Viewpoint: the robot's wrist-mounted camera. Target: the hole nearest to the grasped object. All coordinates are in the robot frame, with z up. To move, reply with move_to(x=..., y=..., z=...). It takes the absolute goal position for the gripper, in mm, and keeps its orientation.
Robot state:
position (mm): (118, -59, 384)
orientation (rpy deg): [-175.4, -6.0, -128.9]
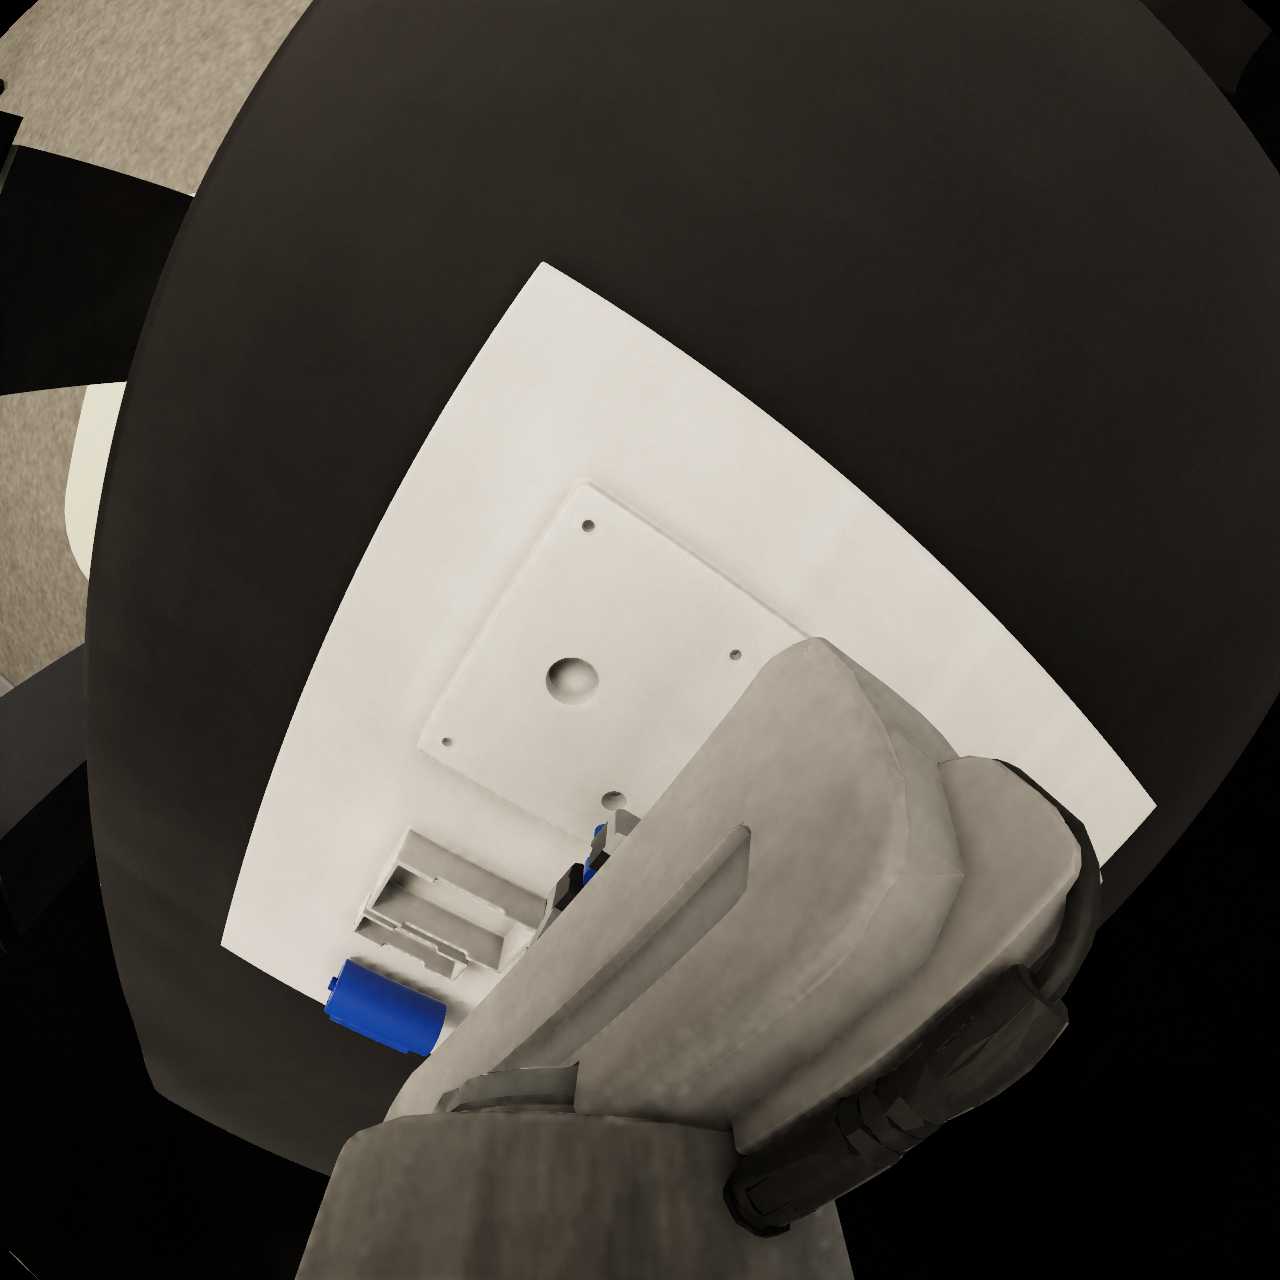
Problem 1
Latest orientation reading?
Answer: [-175.4, -6.0, -128.9]
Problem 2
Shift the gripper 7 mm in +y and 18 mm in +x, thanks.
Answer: move_to(x=136, y=-52, z=384)
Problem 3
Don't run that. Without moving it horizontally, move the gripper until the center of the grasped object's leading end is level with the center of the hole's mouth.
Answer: move_to(x=118, y=-59, z=375)
